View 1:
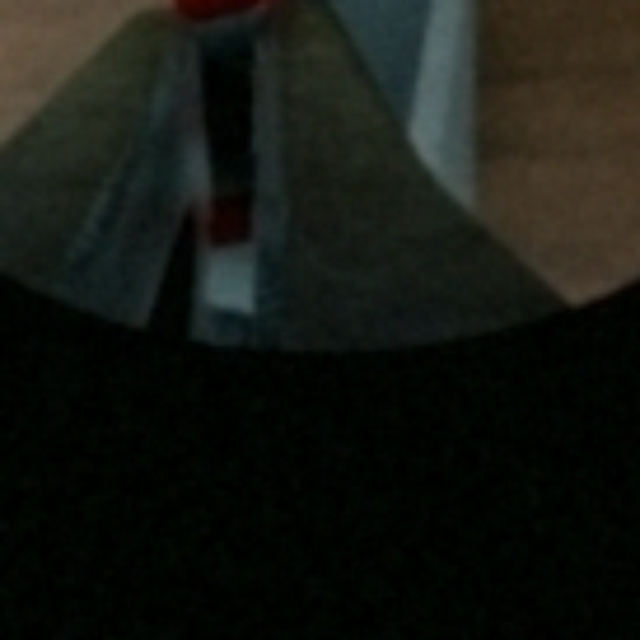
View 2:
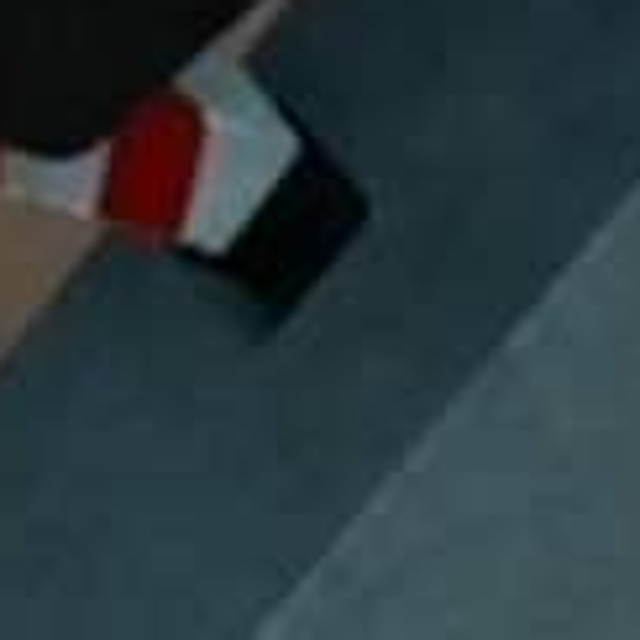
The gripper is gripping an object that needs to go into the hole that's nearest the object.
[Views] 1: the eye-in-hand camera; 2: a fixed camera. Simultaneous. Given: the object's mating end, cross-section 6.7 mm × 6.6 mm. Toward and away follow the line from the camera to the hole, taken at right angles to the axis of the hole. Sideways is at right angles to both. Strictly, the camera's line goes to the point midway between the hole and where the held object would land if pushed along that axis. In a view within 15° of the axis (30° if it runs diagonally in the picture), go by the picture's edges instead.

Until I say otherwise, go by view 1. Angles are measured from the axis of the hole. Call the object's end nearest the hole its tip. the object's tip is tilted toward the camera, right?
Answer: yes

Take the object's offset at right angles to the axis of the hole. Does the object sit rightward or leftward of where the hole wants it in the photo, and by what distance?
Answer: Leftward, 2.0 mm

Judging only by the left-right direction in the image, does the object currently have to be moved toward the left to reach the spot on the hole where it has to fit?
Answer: No

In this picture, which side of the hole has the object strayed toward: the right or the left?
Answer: It has strayed toward the left.

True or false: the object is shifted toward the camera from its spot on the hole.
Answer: True

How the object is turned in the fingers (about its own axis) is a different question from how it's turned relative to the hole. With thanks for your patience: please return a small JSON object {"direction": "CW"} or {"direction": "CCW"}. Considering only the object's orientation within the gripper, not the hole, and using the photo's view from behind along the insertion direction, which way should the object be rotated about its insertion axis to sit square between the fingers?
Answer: {"direction": "CCW"}

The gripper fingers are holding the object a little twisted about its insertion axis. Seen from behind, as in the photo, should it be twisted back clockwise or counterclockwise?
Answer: Counterclockwise

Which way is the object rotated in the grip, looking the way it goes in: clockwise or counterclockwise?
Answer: clockwise
